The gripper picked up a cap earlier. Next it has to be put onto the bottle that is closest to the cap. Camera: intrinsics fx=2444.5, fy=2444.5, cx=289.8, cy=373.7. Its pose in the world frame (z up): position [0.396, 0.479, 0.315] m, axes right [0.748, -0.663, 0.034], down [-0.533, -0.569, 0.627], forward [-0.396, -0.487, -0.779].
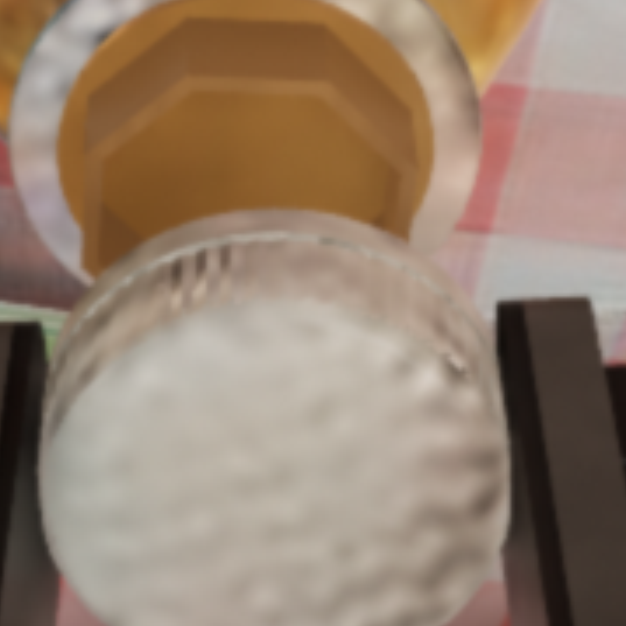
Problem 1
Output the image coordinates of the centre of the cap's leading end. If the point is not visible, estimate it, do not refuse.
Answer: (274, 405)

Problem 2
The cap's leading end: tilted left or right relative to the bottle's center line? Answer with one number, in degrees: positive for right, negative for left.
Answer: 1

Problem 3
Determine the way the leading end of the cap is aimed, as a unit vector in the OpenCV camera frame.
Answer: [-0.01, -0.56, 0.83]

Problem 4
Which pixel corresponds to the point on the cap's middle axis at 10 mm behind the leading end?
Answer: (275, 481)

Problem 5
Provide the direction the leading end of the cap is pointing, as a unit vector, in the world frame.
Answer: [-0.04, -0.08, -1.00]

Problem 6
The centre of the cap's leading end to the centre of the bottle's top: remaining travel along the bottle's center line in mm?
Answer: 24.3 mm

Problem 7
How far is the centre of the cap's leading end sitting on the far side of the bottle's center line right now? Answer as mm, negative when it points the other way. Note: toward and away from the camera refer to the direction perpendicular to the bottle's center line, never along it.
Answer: 0.5

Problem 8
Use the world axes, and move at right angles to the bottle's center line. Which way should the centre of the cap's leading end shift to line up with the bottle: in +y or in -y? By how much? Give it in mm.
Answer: +y, 1.4 mm

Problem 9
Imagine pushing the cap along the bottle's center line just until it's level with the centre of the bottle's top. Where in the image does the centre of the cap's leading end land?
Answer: (266, 224)

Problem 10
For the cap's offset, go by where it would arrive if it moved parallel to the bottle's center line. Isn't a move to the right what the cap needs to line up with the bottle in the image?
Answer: No

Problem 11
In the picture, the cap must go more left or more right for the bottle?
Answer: More left

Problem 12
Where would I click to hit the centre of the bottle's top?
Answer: (248, 220)

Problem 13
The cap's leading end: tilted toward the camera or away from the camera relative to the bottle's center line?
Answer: away

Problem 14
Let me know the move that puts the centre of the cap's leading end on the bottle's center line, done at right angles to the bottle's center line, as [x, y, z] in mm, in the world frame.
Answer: [-0.8, 1.4, 0.0]

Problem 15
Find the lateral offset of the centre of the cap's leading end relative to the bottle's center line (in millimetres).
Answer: 1.6 mm
